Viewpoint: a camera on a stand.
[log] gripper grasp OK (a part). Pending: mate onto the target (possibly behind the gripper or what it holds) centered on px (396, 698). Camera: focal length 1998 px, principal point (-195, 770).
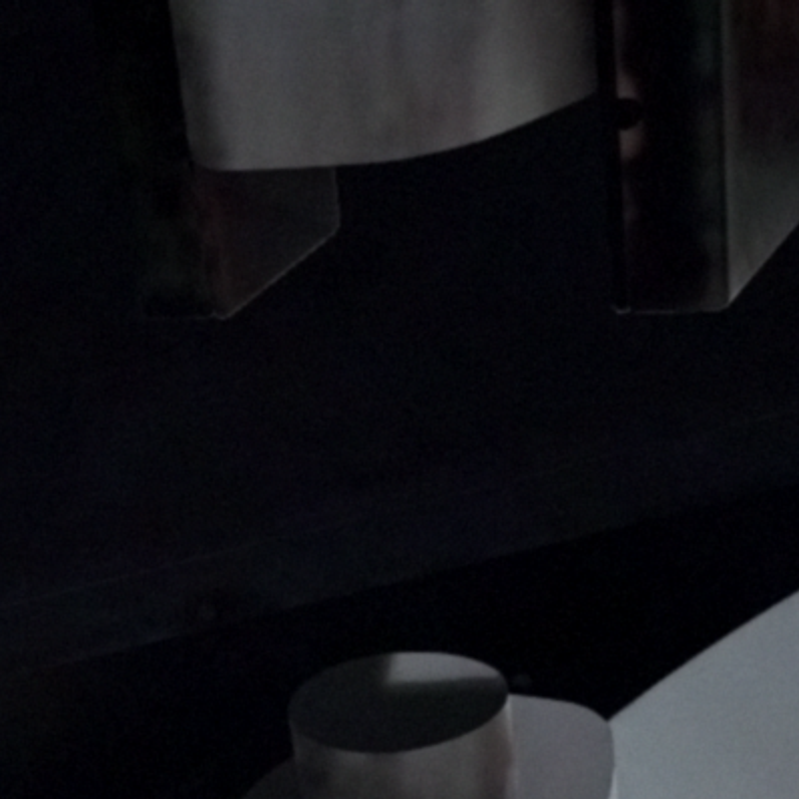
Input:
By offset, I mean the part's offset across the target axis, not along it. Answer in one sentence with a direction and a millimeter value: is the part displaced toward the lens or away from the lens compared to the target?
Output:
It is displaced 2 mm toward the lens.
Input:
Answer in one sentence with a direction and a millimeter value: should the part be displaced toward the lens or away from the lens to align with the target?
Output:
It should be displaced 2 mm away from the lens.
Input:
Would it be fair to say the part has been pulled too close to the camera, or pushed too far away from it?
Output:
pulled
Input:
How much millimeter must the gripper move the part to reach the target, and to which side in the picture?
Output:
9 mm to the left
